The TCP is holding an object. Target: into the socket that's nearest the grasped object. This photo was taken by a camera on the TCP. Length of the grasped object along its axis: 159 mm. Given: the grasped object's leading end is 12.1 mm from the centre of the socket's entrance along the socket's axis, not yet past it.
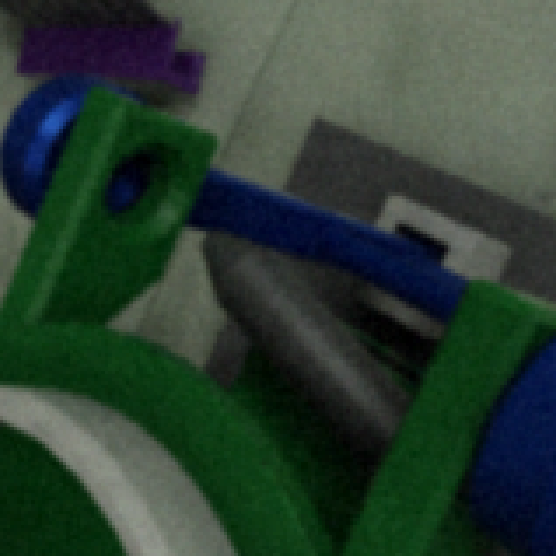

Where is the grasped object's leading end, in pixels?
(210, 238)
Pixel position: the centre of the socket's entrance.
(147, 193)
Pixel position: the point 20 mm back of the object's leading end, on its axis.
(287, 323)
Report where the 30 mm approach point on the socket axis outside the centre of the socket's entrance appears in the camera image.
(269, 265)
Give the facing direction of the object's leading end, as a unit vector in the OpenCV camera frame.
[-0.64, -0.68, 0.37]
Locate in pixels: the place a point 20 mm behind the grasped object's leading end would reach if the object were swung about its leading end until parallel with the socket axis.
(295, 288)
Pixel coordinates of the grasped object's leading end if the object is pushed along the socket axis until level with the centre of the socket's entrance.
(165, 211)
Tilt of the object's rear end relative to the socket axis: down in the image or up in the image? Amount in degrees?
down, 15°
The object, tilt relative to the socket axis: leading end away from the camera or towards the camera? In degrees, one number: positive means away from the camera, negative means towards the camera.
-13
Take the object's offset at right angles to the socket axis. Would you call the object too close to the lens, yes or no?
No
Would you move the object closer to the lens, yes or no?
Yes
